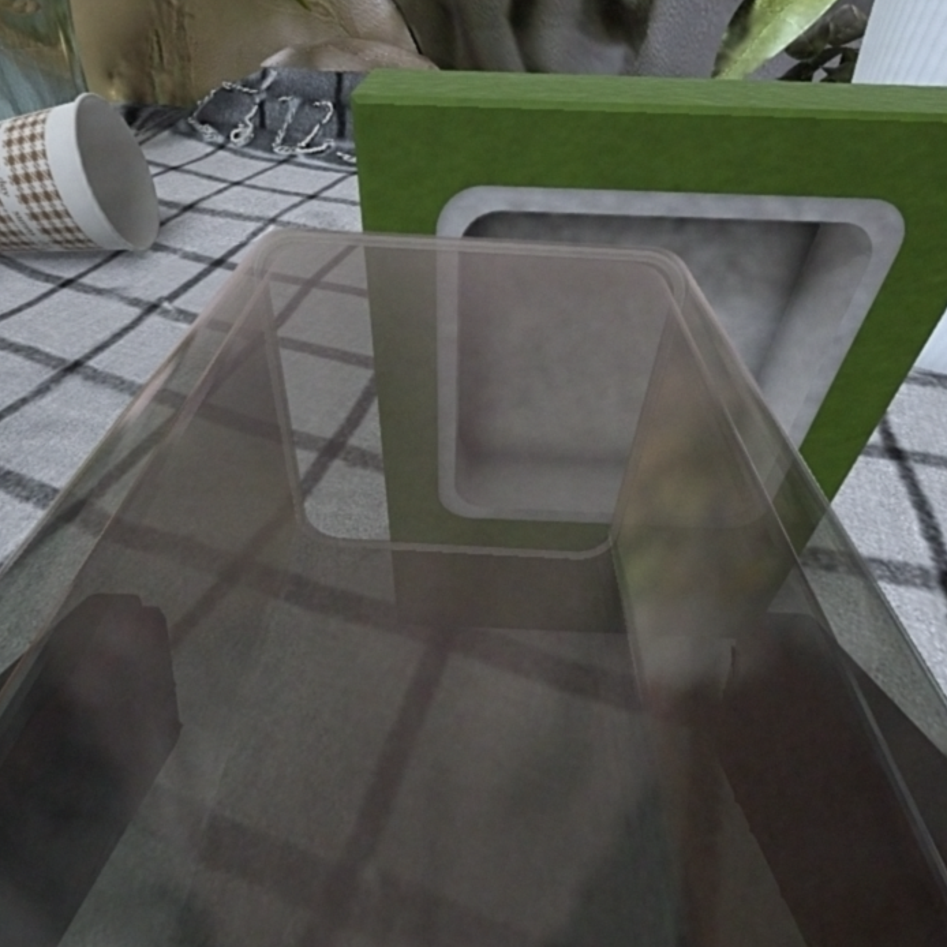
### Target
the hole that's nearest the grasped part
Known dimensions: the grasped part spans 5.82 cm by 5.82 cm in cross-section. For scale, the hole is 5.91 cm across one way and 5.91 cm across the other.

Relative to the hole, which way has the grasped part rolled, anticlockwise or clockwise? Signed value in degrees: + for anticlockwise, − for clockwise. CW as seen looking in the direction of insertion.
-1
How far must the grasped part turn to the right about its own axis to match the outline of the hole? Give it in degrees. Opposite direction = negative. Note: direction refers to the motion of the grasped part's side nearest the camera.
-1
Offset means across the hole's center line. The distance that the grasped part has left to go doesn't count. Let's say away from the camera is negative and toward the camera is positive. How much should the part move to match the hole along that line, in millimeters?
-6.1 mm
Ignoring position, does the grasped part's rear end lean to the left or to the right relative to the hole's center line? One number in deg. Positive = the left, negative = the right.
-1
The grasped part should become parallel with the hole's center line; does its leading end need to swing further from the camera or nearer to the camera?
Nearer
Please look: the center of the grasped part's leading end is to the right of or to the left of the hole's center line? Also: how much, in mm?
Left, 27.4 mm
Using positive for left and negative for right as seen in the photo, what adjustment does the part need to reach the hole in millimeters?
-27.4 mm
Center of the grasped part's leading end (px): [462, 422]
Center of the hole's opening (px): [629, 392]
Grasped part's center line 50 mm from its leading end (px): [444, 742]
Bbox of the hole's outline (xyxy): [454, 209, 888, 518]
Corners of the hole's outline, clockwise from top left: [458, 209], [888, 223], [747, 518], [454, 506]
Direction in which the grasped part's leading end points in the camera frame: [0.03, -0.60, 0.80]
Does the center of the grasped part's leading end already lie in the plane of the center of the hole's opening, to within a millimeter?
No
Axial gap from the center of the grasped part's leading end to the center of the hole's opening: 10.6 mm
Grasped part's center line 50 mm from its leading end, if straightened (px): [442, 755]
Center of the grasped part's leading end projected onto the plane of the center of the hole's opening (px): [465, 384]
